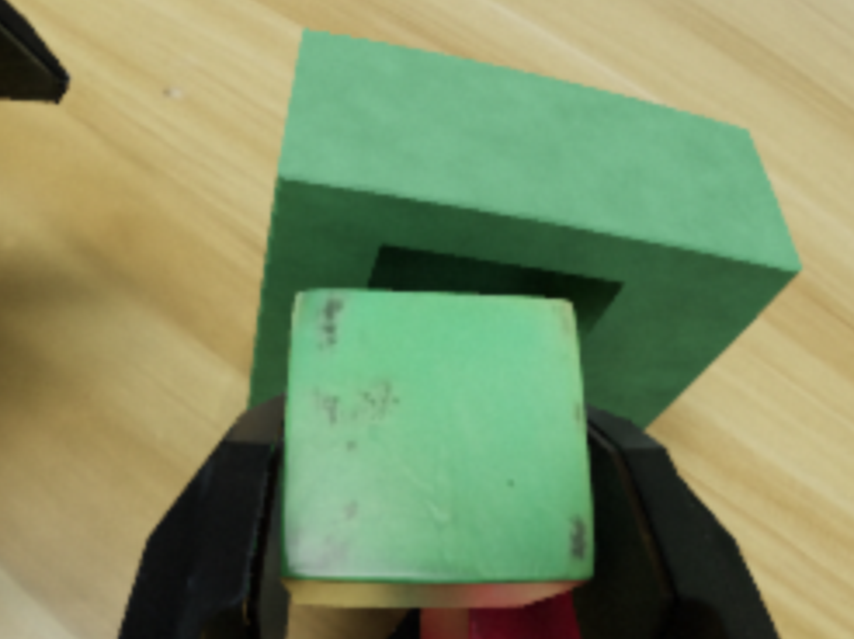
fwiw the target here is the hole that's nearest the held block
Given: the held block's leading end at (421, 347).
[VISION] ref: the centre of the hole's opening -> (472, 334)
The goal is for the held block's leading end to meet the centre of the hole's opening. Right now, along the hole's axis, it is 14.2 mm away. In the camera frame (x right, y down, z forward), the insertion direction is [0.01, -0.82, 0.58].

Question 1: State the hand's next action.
Tilt the held block's back end 9° toward the viewer, pivoting on its leading end. Roll it 8° clockwise, as seen from its back end. Shift the held block 8.8 mm to the right and 18.0 mm away from the viewer. Then guide it straight in.
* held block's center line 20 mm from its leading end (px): (423, 469)
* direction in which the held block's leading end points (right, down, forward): [0.00, -0.90, 0.44]
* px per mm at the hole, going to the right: 5.3
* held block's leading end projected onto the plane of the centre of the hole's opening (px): (421, 278)
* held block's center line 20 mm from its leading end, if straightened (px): (422, 462)
